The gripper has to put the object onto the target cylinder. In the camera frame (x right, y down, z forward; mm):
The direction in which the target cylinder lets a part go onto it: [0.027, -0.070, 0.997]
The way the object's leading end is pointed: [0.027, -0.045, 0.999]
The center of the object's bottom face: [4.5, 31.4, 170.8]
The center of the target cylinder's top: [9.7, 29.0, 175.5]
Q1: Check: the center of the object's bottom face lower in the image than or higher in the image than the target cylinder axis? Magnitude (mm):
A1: Lower, 2.1 mm
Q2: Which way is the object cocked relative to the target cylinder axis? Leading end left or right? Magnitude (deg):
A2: 0°
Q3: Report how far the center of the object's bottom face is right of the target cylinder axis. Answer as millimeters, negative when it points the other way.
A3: -5.1
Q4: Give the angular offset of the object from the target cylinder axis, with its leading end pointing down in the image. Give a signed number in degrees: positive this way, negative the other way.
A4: 1
